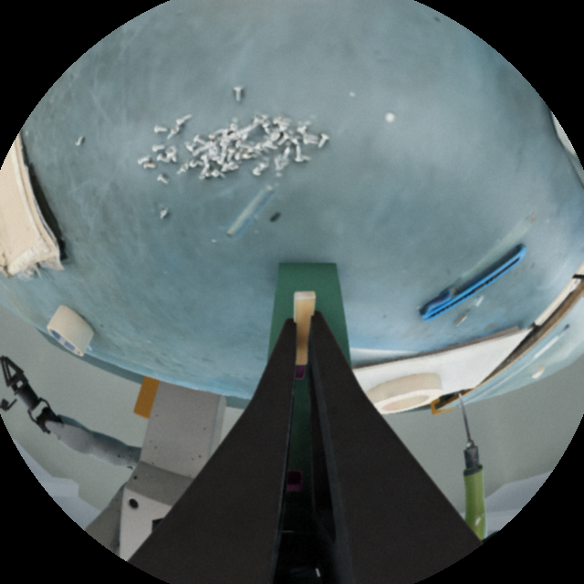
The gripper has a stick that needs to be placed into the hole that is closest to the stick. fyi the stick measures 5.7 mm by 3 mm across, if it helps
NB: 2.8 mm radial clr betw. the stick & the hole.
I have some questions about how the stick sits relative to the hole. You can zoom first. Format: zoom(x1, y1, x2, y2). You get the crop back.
zoom(240, 320, 340, 420)
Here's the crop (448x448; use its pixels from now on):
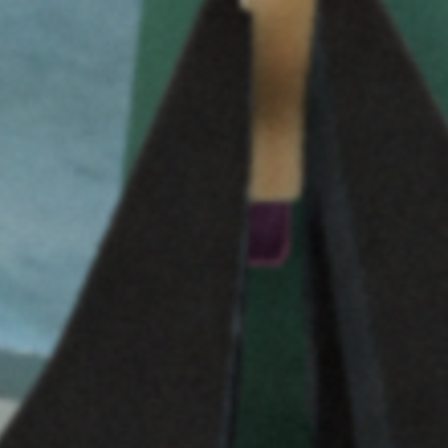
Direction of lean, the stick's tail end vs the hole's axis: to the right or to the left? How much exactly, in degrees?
1° right
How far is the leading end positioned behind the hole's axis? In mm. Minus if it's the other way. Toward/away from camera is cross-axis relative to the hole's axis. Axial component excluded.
-0.5
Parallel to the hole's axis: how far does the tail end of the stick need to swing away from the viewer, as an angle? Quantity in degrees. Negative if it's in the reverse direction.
+2
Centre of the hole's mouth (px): [229, 221]
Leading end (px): [270, 189]
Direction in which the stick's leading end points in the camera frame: [0.00, 0.67, 0.74]
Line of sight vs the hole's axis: 24°
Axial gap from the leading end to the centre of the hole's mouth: 8.6 mm
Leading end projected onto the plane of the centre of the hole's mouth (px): [269, 224]
